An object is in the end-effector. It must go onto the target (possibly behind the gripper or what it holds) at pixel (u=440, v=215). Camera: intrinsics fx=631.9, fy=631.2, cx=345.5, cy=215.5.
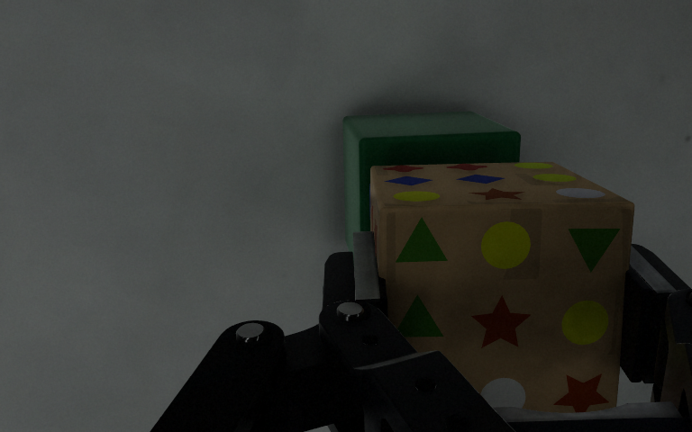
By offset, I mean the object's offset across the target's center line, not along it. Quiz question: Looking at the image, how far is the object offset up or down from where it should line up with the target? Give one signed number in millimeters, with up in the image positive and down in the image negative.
-8.5 mm

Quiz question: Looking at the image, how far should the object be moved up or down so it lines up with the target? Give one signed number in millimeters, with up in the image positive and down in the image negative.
+8.5 mm

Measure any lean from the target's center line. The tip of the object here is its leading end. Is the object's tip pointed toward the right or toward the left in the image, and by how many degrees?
Toward the right, 6°

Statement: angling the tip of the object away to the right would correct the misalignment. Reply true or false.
false

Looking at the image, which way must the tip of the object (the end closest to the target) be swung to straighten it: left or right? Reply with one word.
left

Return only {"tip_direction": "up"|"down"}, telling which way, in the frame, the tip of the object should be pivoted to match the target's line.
{"tip_direction": "up"}

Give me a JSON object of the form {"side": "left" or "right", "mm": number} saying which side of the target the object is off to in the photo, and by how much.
{"side": "right", "mm": 3.7}

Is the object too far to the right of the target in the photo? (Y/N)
Y

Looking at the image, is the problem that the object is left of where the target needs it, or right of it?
It's right of it.
